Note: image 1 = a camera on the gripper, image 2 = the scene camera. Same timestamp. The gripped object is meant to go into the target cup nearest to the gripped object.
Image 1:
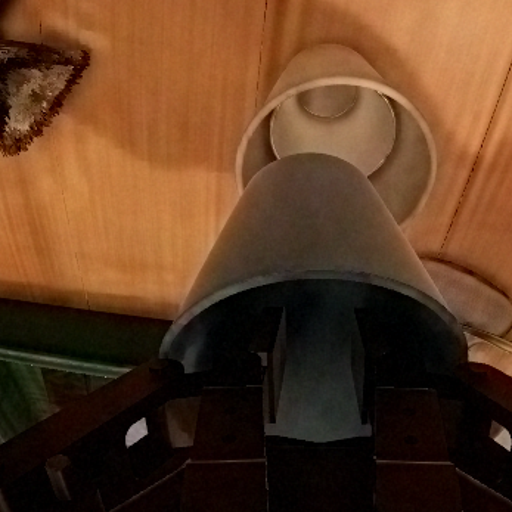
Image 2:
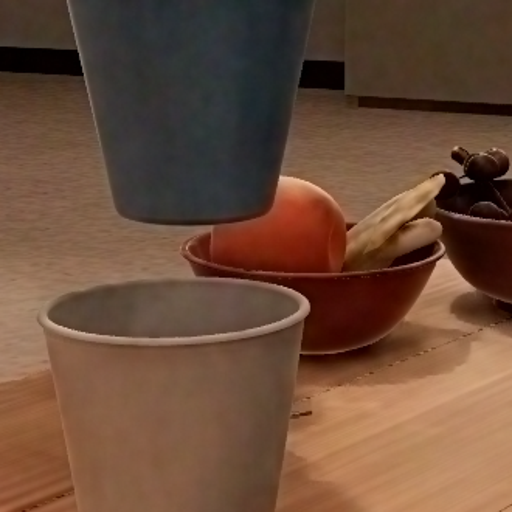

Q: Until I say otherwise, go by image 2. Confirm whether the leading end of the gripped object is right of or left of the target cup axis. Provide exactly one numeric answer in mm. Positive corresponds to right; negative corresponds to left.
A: +7

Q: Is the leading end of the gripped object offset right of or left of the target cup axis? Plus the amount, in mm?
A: right, 7 mm

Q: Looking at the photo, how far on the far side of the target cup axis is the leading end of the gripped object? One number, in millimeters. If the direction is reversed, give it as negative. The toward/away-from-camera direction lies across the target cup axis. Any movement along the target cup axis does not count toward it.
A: -12

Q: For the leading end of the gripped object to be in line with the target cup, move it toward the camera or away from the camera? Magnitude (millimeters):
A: away, 12 mm

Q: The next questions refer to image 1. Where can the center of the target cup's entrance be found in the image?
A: (336, 176)

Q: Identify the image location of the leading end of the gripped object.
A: (309, 208)

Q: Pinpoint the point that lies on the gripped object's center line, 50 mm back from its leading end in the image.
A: (311, 304)

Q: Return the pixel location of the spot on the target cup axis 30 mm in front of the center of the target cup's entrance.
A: (341, 215)

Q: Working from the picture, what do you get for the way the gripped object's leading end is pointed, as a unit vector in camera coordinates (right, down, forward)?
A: [-0.07, -0.70, 0.71]

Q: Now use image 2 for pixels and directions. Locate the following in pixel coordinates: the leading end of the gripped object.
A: (194, 213)

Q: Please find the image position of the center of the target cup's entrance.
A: (173, 306)

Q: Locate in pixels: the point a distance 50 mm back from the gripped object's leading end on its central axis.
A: (191, 59)

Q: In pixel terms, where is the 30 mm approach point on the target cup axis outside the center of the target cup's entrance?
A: (172, 220)

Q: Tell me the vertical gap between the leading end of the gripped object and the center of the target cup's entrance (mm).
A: 34 mm

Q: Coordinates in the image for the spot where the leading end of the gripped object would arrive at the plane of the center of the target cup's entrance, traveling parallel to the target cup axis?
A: (195, 315)

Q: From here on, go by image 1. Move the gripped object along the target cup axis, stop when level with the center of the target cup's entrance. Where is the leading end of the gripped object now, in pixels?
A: (308, 164)
